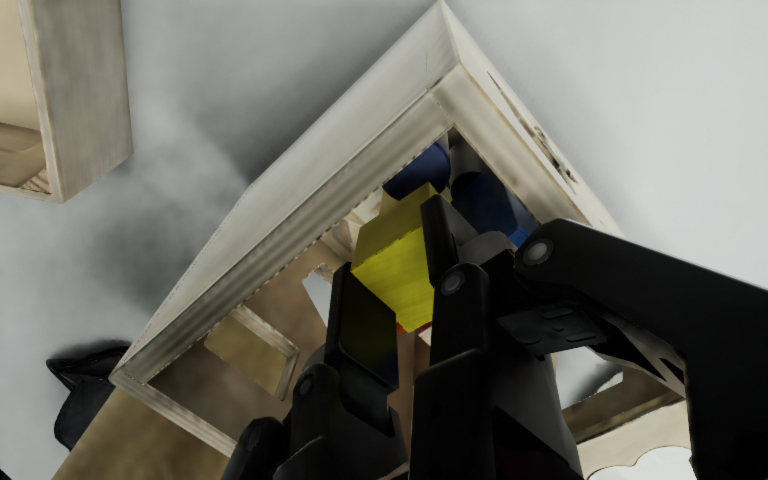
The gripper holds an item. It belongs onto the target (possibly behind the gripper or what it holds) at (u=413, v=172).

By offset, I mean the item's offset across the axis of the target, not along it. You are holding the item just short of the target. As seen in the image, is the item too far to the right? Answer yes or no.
Yes
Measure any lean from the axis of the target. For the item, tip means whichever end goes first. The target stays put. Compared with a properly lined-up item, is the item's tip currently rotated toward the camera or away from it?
The tip is rotated 1.6° away from the camera.
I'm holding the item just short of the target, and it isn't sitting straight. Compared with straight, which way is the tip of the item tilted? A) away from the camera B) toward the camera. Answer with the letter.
A
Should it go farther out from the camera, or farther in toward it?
Farther in toward the camera, 10.1 mm.
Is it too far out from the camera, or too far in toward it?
Too far out from the camera, 10.1 mm.
